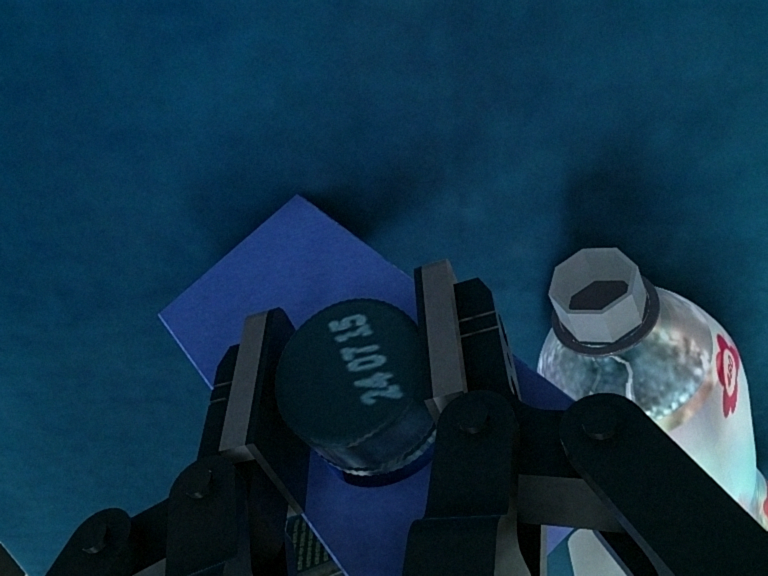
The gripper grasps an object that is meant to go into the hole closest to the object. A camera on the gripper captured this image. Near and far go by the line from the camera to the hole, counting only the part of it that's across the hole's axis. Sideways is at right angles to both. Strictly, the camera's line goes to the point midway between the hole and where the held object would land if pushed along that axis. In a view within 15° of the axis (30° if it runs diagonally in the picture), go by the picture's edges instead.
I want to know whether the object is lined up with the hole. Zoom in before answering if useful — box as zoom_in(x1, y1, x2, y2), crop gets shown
zoom_in(210, 246, 540, 576)
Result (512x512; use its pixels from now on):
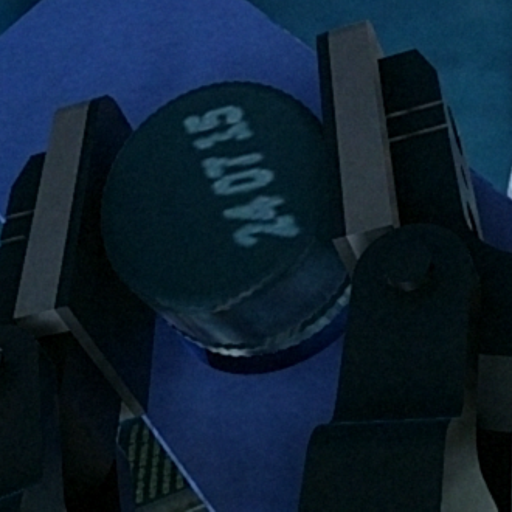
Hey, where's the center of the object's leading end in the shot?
(259, 239)
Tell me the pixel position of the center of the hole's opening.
(276, 263)
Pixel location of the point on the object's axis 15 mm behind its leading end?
(220, 195)
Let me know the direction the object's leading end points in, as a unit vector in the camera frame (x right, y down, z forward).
[0.30, 0.47, 0.83]
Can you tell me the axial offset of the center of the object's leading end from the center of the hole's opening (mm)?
13 mm
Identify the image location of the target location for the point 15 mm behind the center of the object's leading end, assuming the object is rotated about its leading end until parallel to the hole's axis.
(206, 175)
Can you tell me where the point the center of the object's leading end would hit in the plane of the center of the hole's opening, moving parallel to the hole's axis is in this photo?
(300, 288)
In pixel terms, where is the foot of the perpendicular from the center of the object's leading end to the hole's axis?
(235, 213)
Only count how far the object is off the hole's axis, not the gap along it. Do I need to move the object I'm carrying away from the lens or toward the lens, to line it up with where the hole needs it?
I need to move it away from the lens.
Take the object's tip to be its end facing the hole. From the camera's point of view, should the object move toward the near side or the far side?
Toward the far side.
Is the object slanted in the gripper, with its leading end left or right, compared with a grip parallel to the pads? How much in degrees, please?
left, 1 degree
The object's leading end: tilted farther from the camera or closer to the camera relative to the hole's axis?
farther
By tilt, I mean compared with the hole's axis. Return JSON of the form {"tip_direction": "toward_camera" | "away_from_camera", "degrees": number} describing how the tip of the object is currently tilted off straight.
{"tip_direction": "away_from_camera", "degrees": 15}
